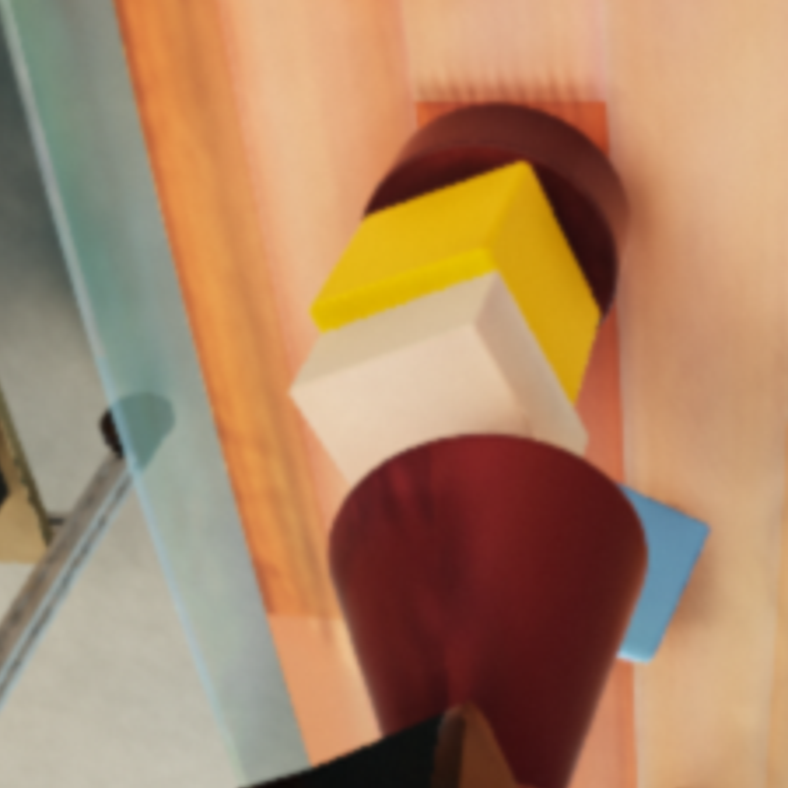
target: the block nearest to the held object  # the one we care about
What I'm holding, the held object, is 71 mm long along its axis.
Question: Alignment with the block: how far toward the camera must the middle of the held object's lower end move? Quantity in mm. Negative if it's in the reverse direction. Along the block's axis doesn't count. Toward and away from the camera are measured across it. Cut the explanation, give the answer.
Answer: 3
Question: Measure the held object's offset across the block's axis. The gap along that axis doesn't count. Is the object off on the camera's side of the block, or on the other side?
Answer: the other side
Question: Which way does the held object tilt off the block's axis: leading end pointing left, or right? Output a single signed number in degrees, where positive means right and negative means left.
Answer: -11
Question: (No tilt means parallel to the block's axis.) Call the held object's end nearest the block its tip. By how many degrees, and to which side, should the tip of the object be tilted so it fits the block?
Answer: 11° to the right
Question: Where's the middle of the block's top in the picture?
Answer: (429, 445)
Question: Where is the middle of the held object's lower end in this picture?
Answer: (487, 555)
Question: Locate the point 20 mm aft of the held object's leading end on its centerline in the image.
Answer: (484, 674)
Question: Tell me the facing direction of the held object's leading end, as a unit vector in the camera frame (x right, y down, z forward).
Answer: [-0.02, -0.70, 0.71]
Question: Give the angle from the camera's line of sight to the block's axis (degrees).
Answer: 40 degrees
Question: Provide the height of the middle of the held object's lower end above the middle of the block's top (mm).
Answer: 13 mm
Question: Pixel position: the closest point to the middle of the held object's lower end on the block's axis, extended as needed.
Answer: (403, 509)
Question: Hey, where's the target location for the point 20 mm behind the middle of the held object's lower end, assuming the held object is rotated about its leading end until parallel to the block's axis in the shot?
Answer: (451, 671)
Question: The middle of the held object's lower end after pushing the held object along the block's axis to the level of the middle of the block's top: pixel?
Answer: (508, 489)
